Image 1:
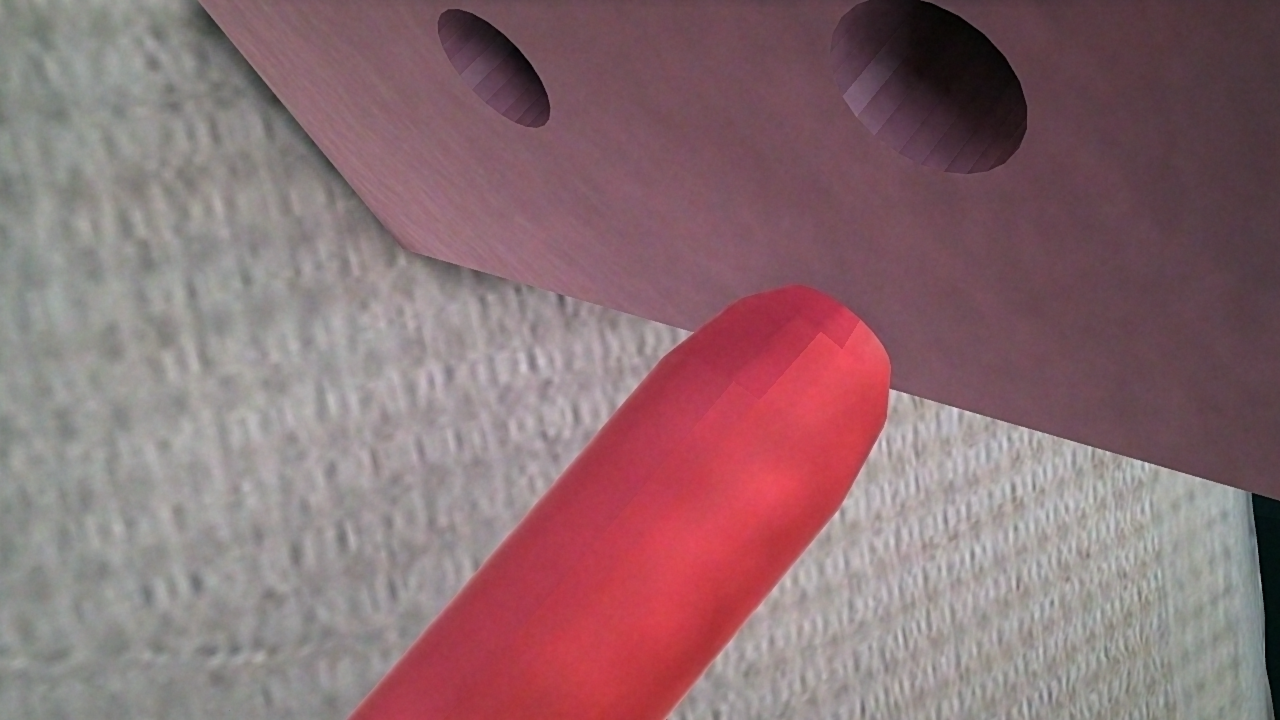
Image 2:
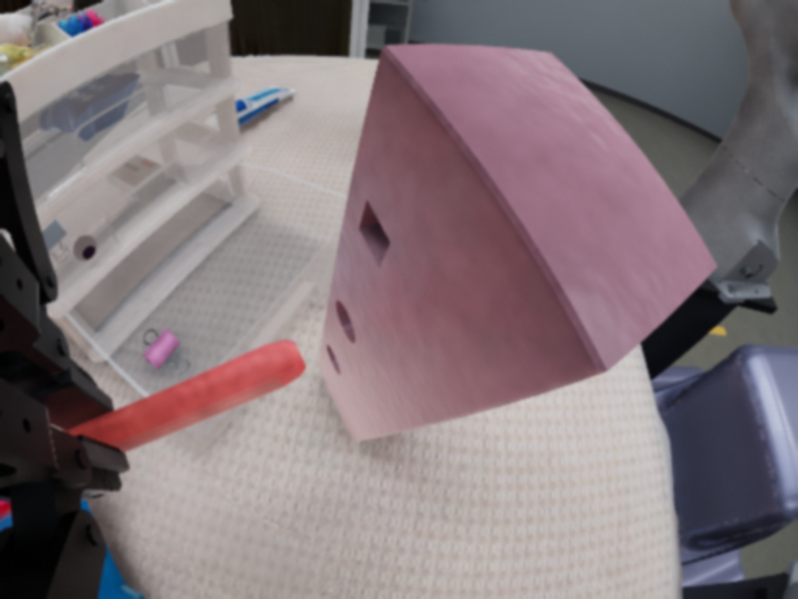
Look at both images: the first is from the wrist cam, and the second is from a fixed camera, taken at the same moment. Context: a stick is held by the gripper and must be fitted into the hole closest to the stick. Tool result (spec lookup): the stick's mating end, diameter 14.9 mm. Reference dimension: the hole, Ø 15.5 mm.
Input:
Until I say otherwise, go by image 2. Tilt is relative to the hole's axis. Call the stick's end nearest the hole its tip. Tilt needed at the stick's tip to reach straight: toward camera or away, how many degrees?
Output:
Away, 5°
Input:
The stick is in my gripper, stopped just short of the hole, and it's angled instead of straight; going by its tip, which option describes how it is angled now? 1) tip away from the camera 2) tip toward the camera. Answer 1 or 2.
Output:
2
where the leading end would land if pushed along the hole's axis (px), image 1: (971, 151)
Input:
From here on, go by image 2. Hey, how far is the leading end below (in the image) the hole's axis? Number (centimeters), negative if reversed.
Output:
0.47
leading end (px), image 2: (301, 354)
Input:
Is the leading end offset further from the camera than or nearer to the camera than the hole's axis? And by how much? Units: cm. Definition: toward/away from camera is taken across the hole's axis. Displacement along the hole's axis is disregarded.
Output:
nearer, 0.35 cm
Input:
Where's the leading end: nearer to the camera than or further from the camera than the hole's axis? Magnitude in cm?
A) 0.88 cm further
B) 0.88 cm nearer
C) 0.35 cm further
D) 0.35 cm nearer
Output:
D
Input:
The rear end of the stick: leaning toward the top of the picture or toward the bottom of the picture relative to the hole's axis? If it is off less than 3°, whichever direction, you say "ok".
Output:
ok
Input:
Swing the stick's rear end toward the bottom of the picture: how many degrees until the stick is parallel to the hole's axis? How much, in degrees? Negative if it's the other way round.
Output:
-1
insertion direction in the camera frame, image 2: [0.86, -0.34, 0.37]
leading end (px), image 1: (835, 333)
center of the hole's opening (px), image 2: (345, 321)
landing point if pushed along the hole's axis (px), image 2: (352, 333)
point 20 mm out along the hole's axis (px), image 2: (290, 343)
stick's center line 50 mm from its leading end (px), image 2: (164, 410)
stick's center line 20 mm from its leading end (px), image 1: (638, 557)
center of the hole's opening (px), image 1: (924, 90)
